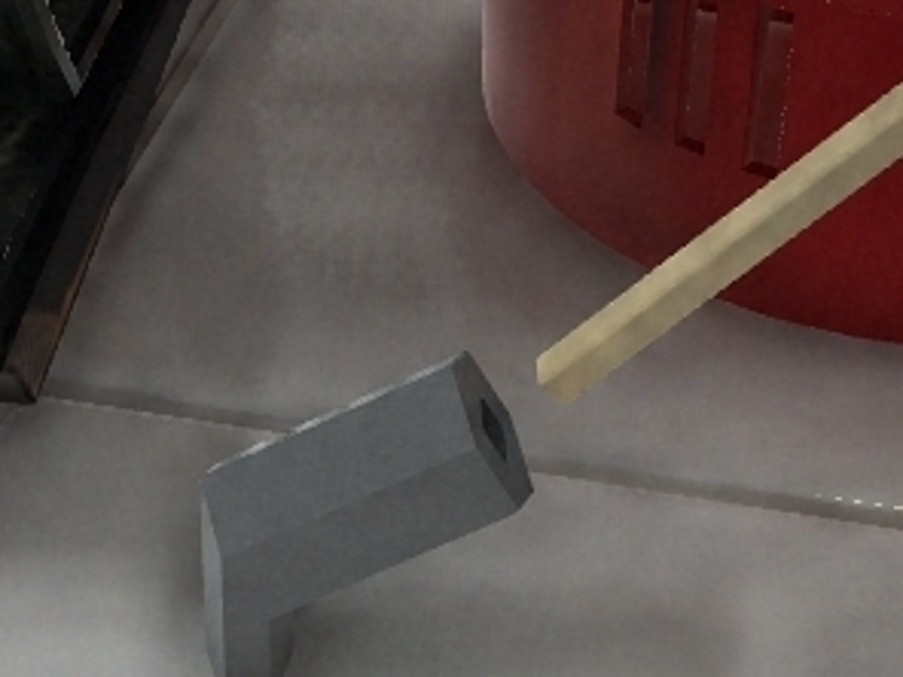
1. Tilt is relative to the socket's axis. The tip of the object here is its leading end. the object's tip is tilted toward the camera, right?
no
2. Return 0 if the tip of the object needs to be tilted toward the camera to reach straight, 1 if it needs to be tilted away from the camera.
0
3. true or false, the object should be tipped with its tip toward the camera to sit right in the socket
true
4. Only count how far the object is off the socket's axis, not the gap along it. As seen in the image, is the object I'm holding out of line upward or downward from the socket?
upward
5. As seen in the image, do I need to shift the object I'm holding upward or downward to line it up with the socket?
downward
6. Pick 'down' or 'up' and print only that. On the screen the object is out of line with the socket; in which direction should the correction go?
down
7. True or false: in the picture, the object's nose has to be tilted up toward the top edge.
True
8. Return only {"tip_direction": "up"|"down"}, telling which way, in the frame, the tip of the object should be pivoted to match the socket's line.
{"tip_direction": "up"}
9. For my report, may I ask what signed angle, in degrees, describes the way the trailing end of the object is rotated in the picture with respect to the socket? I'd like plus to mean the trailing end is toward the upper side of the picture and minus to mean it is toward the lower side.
+12.1°
